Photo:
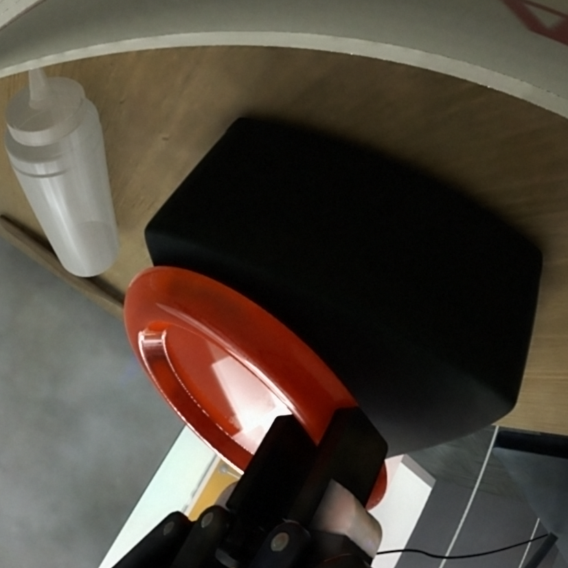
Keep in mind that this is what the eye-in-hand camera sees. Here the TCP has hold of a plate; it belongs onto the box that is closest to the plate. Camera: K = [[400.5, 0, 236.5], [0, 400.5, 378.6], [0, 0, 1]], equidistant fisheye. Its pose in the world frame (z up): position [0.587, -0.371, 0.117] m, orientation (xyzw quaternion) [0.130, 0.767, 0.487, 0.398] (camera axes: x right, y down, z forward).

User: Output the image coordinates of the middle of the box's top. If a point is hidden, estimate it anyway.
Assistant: [300, 382]
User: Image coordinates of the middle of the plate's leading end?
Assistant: [244, 404]
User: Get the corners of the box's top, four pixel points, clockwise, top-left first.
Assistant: [119, 212], [539, 414], [380, 463], [199, 369]
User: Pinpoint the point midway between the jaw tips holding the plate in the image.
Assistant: [333, 429]
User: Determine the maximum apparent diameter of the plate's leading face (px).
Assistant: 329 px
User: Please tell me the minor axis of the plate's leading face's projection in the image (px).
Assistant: 131 px
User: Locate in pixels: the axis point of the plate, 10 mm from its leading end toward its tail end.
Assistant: [229, 419]
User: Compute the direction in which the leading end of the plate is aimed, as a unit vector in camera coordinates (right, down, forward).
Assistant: [0.65, -0.66, 0.38]
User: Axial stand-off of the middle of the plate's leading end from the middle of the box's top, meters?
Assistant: 0.022 m
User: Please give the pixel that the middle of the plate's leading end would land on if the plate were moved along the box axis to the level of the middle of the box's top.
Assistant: [267, 362]
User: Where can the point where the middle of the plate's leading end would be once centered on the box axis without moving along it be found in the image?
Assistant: [278, 424]
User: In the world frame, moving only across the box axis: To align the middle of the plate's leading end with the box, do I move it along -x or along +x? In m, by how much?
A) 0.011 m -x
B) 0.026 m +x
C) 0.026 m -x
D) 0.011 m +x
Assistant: A
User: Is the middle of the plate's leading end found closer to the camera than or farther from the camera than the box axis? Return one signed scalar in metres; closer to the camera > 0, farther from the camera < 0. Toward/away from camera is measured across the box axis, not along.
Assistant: 0.002
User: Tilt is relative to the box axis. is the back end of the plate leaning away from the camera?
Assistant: no
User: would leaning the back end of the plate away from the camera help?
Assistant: yes
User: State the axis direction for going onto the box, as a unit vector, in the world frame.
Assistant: [0.00, 0.00, -1.00]
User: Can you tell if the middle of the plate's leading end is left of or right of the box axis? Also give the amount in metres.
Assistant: left, 0.018 m
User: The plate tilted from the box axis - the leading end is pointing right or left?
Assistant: right
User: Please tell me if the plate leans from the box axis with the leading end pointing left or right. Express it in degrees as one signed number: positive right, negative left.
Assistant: 12
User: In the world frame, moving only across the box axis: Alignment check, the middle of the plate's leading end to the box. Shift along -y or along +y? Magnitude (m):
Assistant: +y, 0.014 m
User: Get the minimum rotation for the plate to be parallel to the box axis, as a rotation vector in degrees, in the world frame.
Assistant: [-17, -1, 0]
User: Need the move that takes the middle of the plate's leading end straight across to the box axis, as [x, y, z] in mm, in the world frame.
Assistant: [-11.5, 14.2, 0.0]
